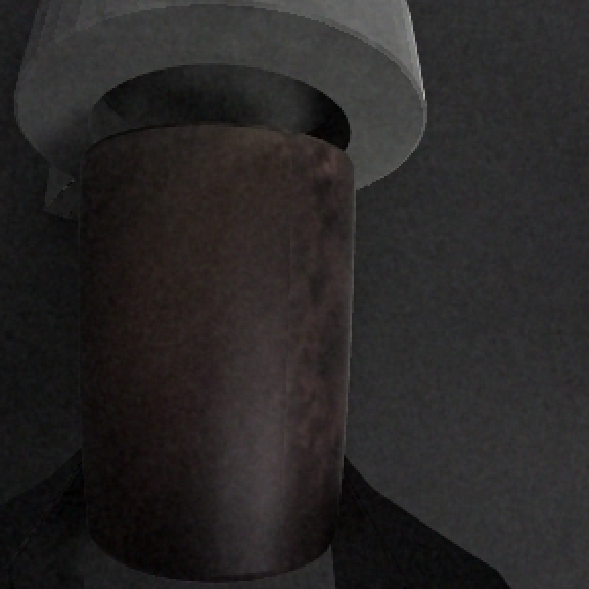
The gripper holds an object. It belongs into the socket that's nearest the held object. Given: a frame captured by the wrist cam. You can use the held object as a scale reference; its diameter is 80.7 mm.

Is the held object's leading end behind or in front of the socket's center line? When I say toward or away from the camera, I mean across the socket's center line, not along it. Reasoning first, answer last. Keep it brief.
Leading end at (217, 171), socket at (218, 141)
Gap along the axis ≈ 12.1 mm
Pushed straight in, it lands at (219, 135)
Its miss has a component of 5.2 px toward the viewer
Scale that way ≈ 1.51 px/mm
Offset = 5.2 / 1.51 = 3.4 mm
So: In front
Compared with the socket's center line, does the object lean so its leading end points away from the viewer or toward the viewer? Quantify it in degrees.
7° toward
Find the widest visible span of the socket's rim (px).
262
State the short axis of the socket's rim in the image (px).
126
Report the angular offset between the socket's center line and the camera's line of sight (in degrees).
62
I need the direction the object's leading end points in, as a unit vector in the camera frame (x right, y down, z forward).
[0.01, -0.97, 0.22]
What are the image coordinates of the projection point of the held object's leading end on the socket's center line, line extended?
(217, 176)
